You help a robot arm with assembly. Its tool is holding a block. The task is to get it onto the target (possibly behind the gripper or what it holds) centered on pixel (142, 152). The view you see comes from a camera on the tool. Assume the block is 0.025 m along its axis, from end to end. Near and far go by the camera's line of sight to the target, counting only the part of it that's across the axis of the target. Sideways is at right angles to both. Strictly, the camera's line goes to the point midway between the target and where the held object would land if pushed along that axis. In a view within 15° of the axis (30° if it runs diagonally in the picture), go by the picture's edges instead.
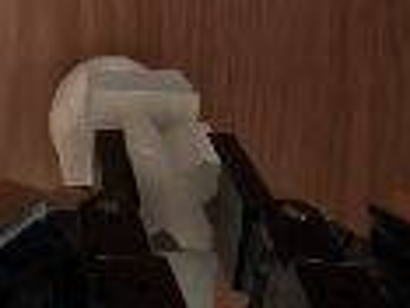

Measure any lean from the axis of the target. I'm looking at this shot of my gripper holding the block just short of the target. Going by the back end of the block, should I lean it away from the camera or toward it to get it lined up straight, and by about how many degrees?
Toward the camera, 4°
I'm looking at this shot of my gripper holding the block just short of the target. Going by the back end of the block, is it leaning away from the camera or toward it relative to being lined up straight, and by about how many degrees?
Away from the camera, 4°
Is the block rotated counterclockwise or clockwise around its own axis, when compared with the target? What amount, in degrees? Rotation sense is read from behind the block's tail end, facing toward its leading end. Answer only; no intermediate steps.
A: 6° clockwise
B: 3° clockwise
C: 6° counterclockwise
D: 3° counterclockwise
A
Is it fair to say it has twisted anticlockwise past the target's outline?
No
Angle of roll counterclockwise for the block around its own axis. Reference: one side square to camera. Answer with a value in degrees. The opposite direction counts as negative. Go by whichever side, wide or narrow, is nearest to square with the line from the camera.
-28
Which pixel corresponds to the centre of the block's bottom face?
(155, 157)
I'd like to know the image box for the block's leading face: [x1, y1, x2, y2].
[104, 110, 208, 203]
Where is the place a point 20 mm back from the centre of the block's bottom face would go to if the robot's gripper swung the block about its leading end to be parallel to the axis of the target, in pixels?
(167, 187)
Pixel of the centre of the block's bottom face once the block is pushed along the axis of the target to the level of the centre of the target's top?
(153, 151)
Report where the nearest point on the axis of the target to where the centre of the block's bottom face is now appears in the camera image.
(144, 158)
